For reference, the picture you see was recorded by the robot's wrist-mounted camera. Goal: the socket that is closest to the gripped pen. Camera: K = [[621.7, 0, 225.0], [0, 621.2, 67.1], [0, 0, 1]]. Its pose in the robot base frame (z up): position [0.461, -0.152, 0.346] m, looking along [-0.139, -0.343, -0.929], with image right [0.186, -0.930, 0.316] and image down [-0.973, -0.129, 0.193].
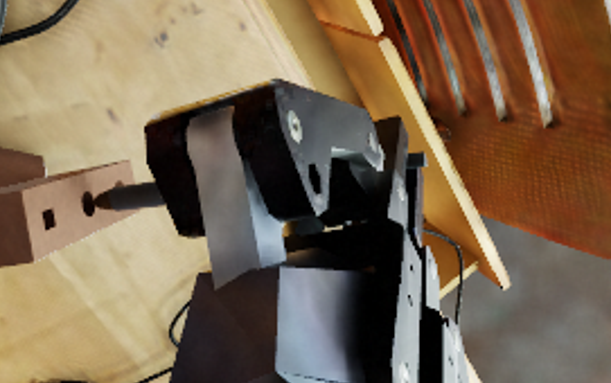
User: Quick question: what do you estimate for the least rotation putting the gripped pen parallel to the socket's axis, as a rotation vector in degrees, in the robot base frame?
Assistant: [13, 5, -4]
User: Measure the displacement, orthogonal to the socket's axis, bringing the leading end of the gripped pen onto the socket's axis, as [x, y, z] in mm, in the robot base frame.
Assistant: [0.3, 2.1, 2.8]
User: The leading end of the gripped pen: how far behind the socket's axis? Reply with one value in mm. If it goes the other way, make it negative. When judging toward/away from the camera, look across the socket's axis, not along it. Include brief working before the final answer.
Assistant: Leading end at (94, 201), socket at (88, 204)
Gap along the axis ≈ 1.1 mm
Pushed straight in, it lands at (92, 202)
Its miss has a component of 4.4 px away from the viewer
Scale that way ≈ 1.27 px/mm
Offset = 4.4 / 1.27 = 3.5 mm
Answer: 3.5
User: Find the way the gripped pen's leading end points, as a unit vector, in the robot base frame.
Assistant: [-0.43, 0.57, -0.71]
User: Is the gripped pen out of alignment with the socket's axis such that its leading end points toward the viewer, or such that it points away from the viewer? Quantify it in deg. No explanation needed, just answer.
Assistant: 14° away
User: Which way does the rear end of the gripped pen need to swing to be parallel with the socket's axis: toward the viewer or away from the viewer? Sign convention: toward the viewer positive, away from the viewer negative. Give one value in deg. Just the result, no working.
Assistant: -14
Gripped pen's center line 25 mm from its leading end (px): (139, 196)
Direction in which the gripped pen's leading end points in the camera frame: [-0.83, 0.21, 0.52]
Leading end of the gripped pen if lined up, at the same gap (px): (90, 203)
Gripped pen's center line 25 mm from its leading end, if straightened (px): (147, 192)
